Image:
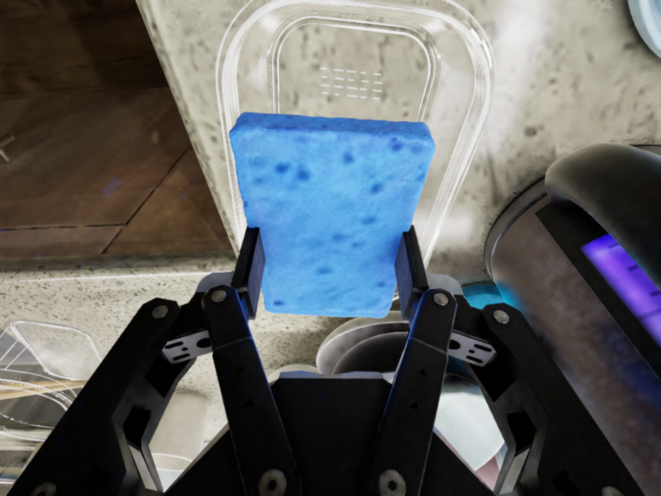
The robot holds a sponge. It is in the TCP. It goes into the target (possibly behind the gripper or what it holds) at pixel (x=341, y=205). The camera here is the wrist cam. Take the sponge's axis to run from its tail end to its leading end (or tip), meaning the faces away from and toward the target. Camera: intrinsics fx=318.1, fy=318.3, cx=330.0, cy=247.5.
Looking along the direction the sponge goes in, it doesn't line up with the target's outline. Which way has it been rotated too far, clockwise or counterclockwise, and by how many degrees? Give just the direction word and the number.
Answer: counterclockwise 3
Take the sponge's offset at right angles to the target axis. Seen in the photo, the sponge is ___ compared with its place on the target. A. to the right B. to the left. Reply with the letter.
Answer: B
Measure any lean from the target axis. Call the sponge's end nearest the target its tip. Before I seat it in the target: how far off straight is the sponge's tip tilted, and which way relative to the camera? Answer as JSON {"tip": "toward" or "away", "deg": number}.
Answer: {"tip": "toward", "deg": 3}
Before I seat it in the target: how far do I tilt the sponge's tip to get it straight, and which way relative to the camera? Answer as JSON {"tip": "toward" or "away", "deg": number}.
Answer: {"tip": "away", "deg": 3}
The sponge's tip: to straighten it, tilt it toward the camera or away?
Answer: Away, by 3°.
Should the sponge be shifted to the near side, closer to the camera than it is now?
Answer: No
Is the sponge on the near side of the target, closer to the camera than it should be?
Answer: Yes
